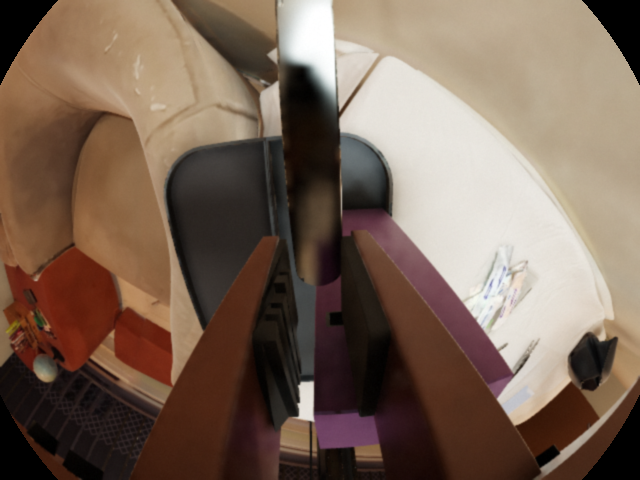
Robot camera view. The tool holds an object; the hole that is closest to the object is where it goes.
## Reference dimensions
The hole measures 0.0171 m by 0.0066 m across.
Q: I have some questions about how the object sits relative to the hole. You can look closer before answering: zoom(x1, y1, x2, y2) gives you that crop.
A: zoom(180, 140, 420, 380)
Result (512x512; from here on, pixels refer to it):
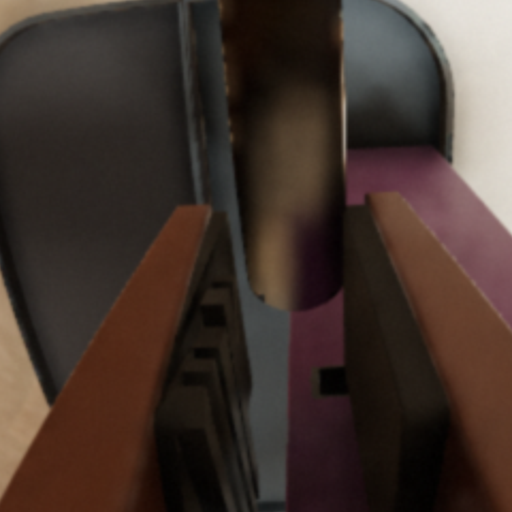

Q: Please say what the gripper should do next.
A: Tilt the object's tail end 12° away from the viewer, pivoting on its leading end. Shift the object 10.7 mm to the right. Then guide it straight in.
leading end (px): (298, 305)
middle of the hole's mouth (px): (375, 377)
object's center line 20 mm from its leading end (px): (290, 178)
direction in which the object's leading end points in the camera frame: [0.04, 0.82, 0.56]
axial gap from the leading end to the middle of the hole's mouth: 13.9 mm
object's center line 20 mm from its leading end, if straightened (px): (288, 163)
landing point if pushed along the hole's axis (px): (304, 382)
